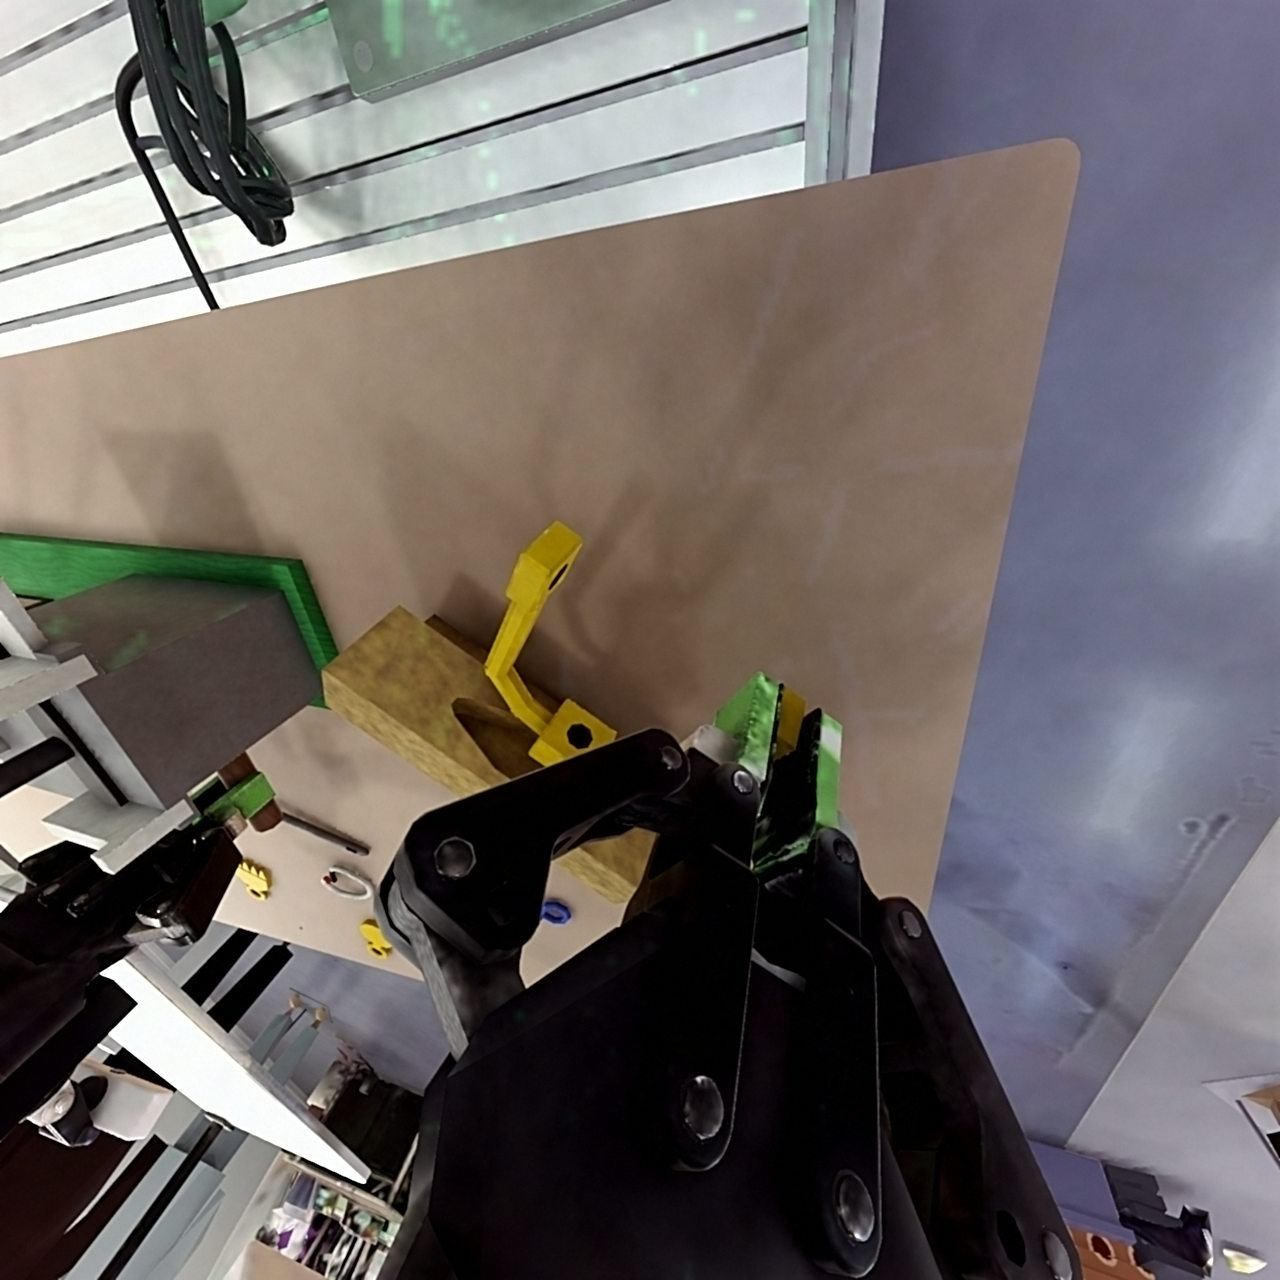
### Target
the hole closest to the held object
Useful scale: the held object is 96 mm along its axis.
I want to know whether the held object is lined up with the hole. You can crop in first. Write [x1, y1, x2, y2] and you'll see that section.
[330, 560, 750, 980]
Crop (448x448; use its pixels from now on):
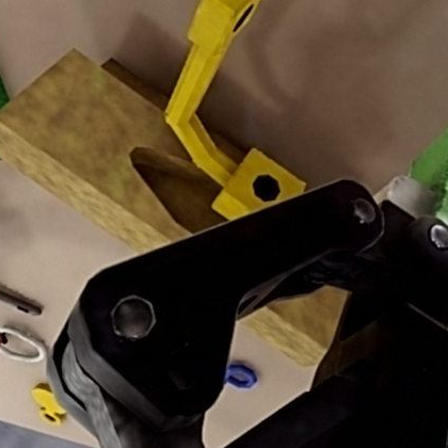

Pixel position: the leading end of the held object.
(252, 202)

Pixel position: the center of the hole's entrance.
(221, 213)

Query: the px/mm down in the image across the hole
2.5

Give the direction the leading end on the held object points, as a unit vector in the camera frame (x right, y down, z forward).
[-0.43, 0.51, 0.74]

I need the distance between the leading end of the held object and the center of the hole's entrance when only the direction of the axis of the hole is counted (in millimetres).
3

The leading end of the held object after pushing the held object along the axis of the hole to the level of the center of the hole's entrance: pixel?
(250, 205)

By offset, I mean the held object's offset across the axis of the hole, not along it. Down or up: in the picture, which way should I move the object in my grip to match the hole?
down

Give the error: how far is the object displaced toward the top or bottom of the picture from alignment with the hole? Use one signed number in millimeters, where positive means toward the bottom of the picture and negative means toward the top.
-5 mm

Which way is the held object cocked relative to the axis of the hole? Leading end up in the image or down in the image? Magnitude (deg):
3° down
